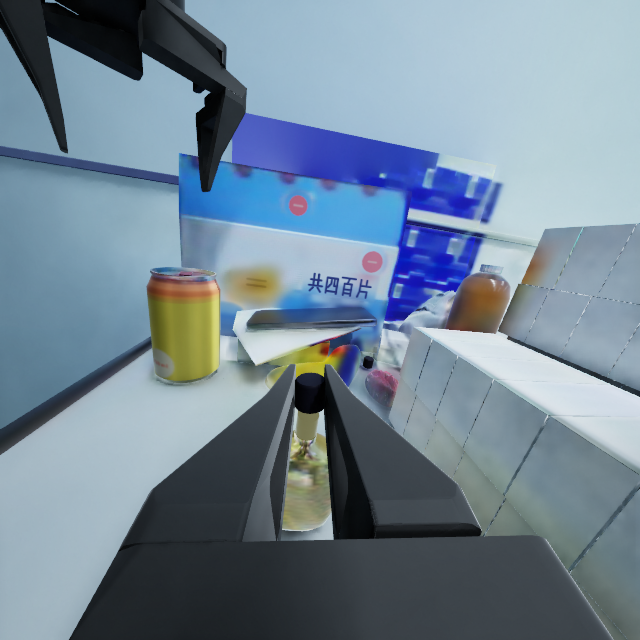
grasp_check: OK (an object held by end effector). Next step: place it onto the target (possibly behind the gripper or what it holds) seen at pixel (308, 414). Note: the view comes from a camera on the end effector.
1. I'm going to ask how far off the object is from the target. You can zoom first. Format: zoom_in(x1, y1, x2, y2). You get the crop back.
zoom_in(260, 360, 360, 460)
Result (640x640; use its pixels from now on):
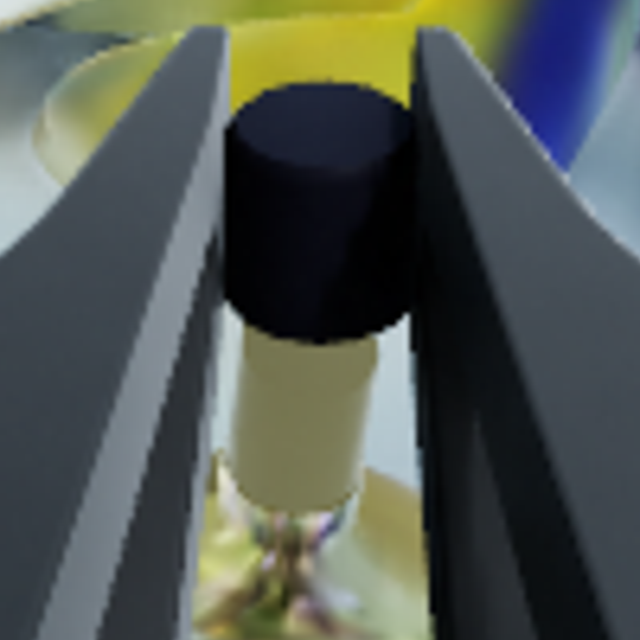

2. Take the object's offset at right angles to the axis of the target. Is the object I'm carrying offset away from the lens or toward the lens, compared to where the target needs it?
It's offset toward the lens.

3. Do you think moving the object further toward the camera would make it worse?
Yes

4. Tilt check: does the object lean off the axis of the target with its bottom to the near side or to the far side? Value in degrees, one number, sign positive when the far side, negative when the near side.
-4

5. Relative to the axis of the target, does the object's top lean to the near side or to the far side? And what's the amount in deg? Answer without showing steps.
Far side, 4 degrees

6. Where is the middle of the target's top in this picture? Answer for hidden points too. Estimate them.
[310, 346]

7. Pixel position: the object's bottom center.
[320, 287]

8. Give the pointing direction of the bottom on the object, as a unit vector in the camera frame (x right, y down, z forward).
[-0.03, 0.97, 0.23]

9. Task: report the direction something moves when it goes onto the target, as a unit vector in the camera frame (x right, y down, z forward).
[-0.14, 0.94, 0.30]

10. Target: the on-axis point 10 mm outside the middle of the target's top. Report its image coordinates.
[325, 243]

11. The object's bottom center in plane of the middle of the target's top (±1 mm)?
No

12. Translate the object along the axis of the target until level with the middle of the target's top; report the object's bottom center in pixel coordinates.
[305, 391]

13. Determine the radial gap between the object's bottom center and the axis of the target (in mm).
5 mm
